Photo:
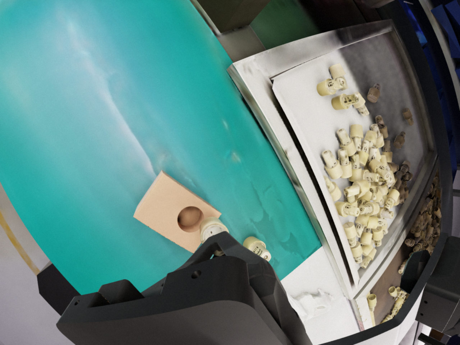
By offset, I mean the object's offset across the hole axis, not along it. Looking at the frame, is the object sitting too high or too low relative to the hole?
Too low

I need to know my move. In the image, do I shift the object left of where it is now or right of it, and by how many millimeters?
Left of it, 15.3 mm

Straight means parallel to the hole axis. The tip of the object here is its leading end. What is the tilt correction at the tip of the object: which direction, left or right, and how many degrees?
Left, 5.7°

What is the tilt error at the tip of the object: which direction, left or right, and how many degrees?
Right, 5.7°
